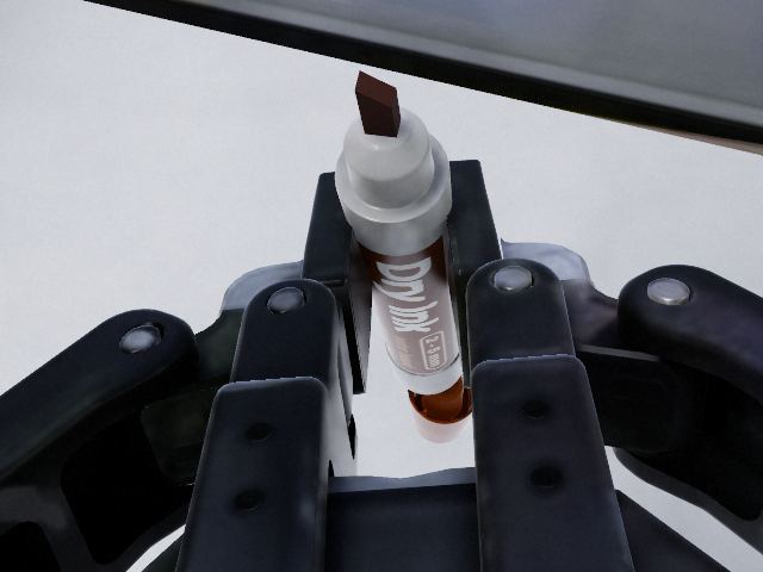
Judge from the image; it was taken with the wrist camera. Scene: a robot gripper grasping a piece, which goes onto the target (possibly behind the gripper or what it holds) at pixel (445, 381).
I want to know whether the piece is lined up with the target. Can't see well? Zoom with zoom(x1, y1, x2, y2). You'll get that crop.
zoom(360, 280, 500, 420)
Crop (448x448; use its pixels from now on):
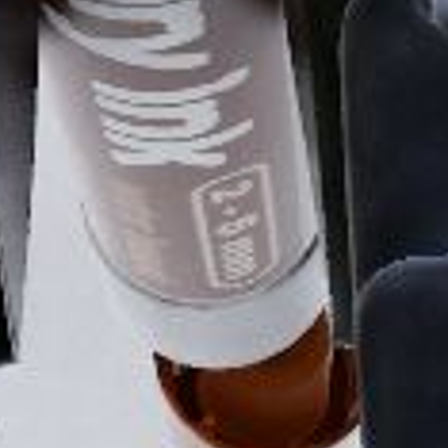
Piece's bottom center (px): (218, 255)
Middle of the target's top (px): (273, 325)
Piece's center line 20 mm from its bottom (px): (202, 169)
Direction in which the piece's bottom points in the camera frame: [0.11, 0.38, 0.92]
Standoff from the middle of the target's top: 1.6 mm
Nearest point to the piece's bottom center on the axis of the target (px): (274, 318)
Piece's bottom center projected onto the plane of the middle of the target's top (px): (217, 263)
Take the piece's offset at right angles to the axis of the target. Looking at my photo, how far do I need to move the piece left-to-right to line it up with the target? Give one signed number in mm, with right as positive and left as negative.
+4.7 mm
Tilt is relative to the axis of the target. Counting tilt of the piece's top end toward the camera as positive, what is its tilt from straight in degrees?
5°
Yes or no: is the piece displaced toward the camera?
No
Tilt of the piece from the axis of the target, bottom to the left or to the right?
Right
